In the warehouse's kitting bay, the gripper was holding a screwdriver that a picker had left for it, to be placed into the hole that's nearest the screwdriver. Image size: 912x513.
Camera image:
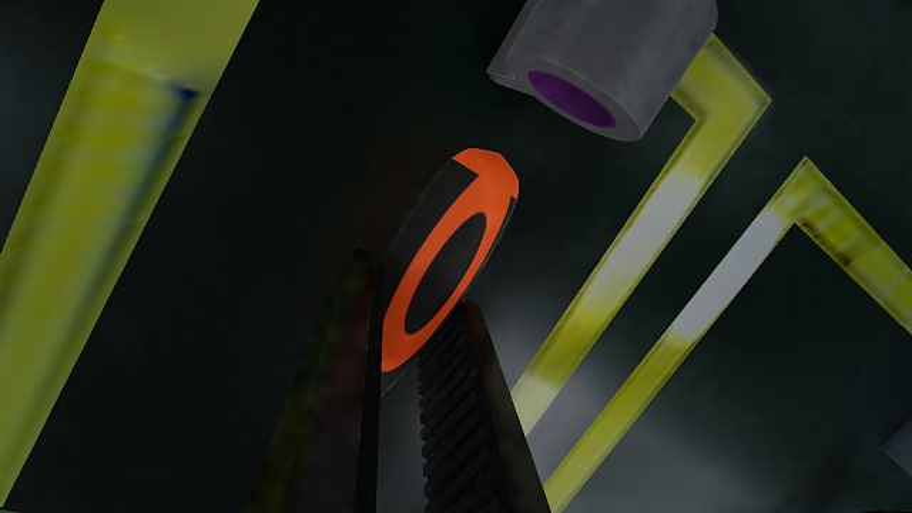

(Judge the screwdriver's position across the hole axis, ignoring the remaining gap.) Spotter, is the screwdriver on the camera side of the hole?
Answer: Yes
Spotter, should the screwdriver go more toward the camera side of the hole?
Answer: No
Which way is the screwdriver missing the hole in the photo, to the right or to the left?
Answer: It's missing it to the left.
